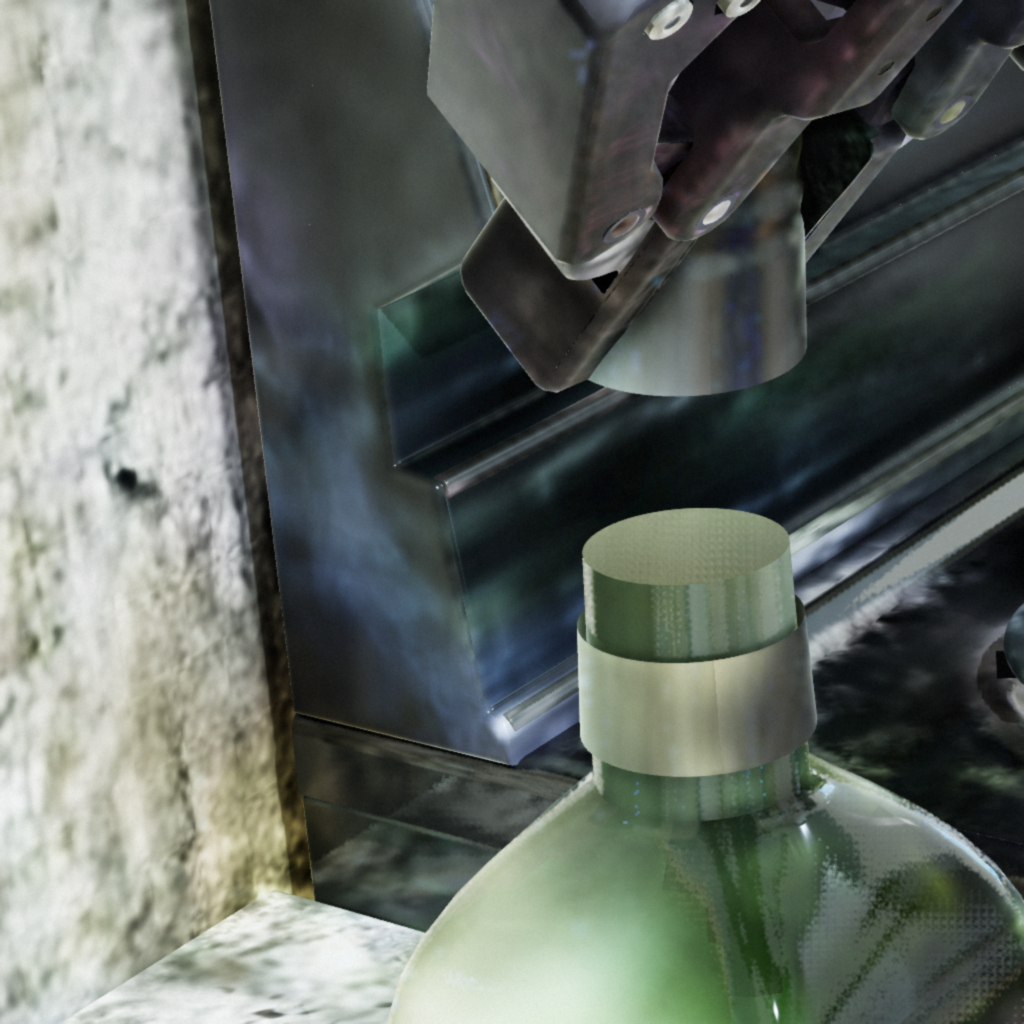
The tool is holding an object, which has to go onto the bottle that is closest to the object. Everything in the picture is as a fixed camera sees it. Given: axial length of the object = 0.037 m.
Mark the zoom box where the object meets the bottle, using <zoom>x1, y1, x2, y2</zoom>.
<zoom>360, 140, 970, 750</zoom>
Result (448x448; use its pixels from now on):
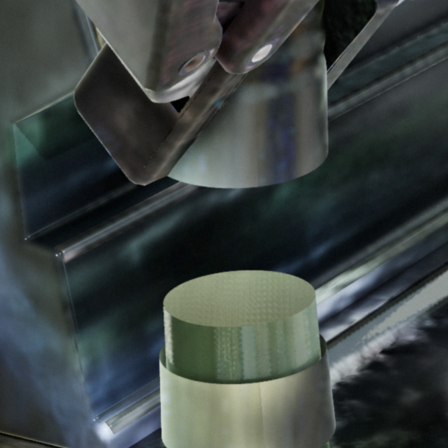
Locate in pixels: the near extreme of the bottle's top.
(240, 326)
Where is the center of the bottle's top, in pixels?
(239, 297)
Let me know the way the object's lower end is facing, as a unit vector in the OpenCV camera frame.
[0.06, 0.90, 0.43]
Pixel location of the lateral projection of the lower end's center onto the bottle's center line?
(228, 145)
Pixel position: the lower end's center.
(239, 152)
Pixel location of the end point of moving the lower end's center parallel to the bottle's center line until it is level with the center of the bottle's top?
(249, 306)
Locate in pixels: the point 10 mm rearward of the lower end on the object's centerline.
(237, 99)
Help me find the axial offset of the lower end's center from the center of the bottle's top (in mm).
28.9
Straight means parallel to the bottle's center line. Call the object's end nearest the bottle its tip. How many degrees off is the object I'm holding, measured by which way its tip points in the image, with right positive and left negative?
-2°
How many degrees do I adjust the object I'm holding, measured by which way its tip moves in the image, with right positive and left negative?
2°
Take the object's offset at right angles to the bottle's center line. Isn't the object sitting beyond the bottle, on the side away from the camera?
No
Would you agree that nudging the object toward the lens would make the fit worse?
Yes
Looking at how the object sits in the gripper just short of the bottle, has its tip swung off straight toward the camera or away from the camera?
Its tip has swung 5° away from the camera.
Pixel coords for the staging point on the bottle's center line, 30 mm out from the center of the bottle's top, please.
(227, 139)
